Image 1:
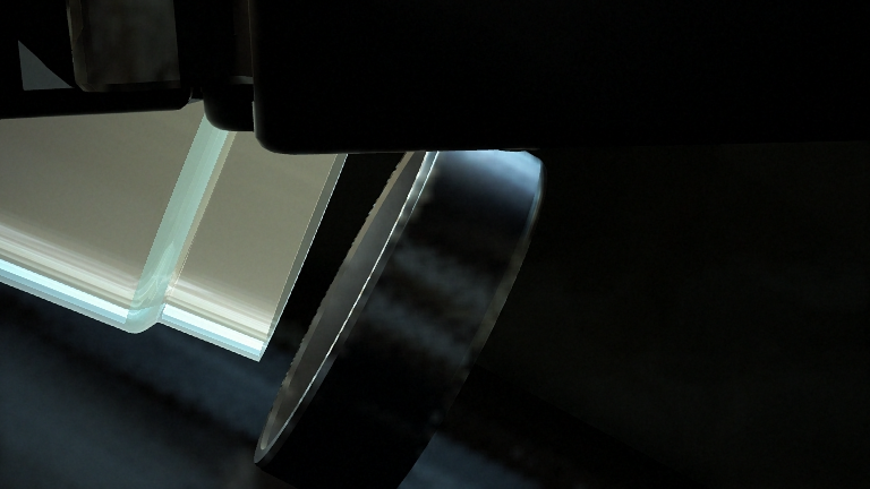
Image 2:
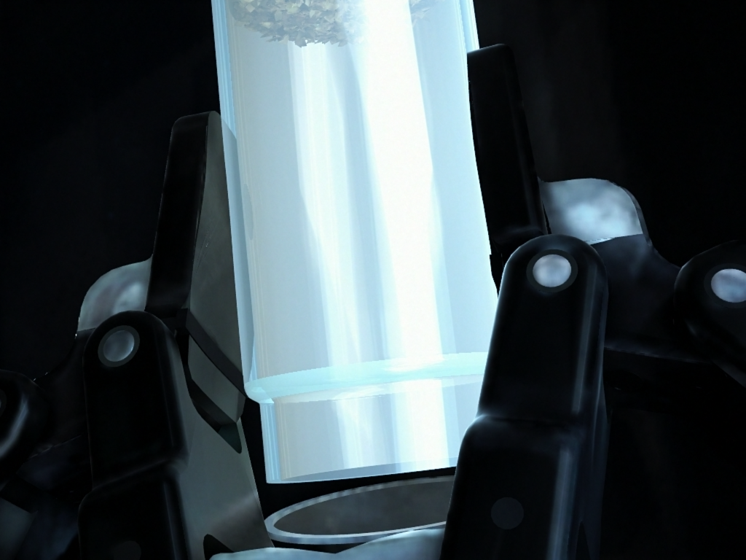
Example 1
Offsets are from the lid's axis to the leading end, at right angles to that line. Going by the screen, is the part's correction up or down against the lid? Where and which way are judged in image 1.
The correction is down on the screen.

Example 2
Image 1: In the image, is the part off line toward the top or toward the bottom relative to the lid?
Toward the top

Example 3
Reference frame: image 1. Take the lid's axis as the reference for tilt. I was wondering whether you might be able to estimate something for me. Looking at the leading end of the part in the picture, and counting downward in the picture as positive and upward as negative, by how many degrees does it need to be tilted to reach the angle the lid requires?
+6°

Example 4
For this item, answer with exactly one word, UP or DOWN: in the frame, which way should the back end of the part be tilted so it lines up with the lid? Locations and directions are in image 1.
UP

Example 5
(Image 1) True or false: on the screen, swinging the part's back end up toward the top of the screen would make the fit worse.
False

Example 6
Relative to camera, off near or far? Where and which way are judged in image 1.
Far
